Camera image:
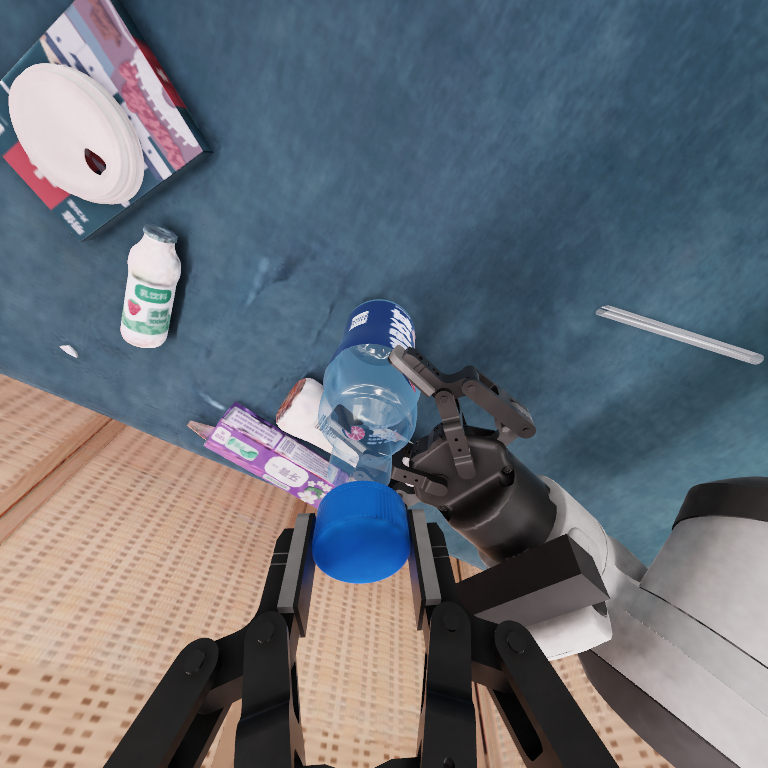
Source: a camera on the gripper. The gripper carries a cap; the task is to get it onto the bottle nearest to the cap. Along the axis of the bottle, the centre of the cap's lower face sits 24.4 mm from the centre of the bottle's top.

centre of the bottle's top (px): [358, 475]
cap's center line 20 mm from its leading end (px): [361, 553]
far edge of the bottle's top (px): [356, 496]
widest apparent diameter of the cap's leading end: 89 px
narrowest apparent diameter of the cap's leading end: 65 px
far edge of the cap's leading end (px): [358, 544]
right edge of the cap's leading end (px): [405, 516]
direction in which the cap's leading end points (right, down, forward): [-0.05, -0.43, 0.90]
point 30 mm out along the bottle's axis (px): [351, 528]
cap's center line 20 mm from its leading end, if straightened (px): [357, 558]
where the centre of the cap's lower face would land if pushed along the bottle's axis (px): [366, 472]
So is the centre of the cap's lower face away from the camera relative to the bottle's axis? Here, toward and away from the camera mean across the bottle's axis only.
no
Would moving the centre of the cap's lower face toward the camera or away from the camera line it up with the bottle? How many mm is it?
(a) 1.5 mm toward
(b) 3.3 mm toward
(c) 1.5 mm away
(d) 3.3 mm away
d
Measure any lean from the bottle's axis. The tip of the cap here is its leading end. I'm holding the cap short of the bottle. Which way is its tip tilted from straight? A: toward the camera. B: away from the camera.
B
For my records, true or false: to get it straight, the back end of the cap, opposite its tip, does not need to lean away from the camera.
False
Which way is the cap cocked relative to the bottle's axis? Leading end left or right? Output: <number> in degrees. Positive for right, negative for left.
-4
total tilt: 10°
